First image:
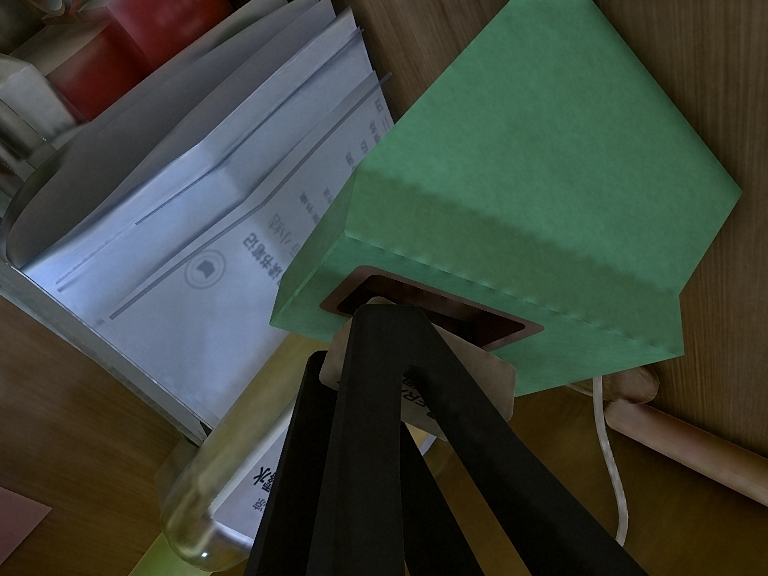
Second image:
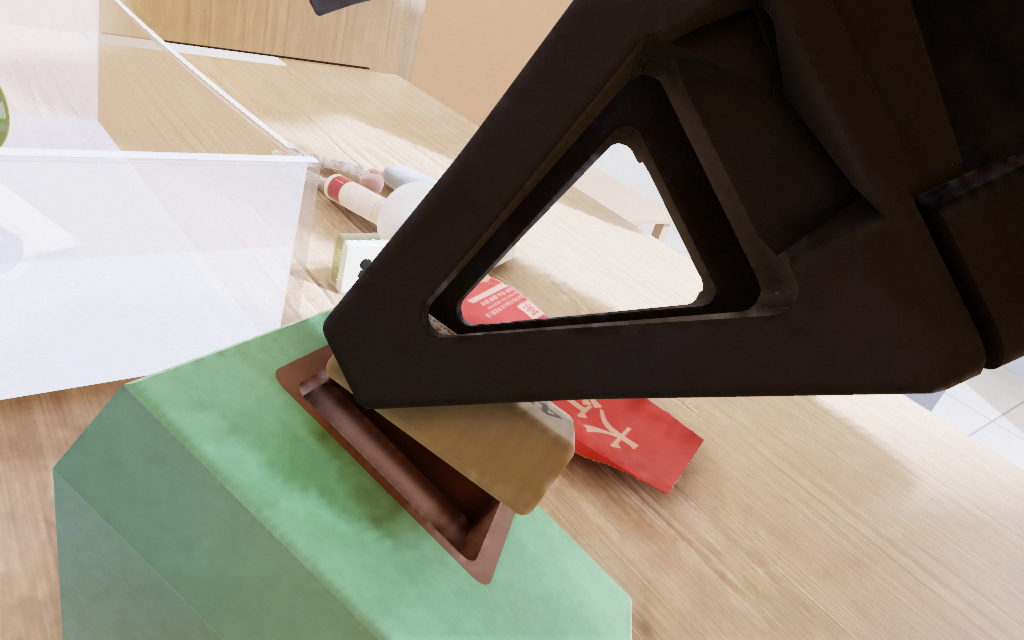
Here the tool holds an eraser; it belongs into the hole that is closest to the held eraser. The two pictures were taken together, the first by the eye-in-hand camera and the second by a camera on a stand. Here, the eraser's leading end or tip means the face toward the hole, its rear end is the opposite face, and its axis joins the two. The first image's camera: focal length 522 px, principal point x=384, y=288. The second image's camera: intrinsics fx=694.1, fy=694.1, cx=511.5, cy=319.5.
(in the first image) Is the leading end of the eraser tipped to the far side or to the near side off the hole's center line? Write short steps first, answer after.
If it were straight, the eraser would be seen about 71° from end-on
It's seen about 59° from end-on
Its rear end leans 71 - 59 = 12° to the near side, so its leading end points to the far side
Answer: Far side

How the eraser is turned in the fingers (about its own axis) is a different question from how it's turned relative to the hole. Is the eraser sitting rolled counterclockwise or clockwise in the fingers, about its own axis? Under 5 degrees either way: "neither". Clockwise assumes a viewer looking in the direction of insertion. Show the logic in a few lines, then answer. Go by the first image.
Across its leading end, its midline runs from x=352, y=313 to x=488, y=383
Square in the fingers, that would run from x=352, y=313 to x=488, y=383
So it's rolled about 0°
Answer: neither

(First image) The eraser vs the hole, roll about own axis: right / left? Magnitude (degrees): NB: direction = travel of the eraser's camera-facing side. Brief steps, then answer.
Across its leading end, its midline runs from x=352, y=313 to x=488, y=383
Matched to the hole, that would run from x=351, y=314 to x=489, y=382
So it's rolled about 1° right
Answer: Right, 1 degree

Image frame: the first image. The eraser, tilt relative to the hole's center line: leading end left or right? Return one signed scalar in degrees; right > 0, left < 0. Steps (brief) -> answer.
Leading end at x=423, y=349
10 mm back along its center line: x=414, y=386
If it were straight, that would be at x=417, y=390
The difference has a component of 3.8 px left
At about 4.39 px/mm, that's 3.8 / 4.39 = 0.9 mm
Its rear end leans asin(0.9 / 10) = 5° that way, so its leading end points right
Answer: 5

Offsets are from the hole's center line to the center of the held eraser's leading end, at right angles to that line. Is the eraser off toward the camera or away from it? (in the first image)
away

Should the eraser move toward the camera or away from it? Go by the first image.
toward
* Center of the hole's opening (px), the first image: x=428, y=317
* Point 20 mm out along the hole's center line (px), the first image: x=417, y=399
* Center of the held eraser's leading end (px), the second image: x=436, y=430
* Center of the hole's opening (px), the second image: x=408, y=447
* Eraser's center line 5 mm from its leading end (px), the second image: x=453, y=407
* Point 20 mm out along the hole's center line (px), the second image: x=486, y=371
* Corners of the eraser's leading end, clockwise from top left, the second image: x=317, y=372, x=365, y=356, x=534, y=479, x=525, y=524
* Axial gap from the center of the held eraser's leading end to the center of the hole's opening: 7.2 mm
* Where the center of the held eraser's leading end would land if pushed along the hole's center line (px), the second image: x=408, y=458
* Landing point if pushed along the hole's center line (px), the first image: x=426, y=322

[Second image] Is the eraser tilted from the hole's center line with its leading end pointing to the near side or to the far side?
Near side
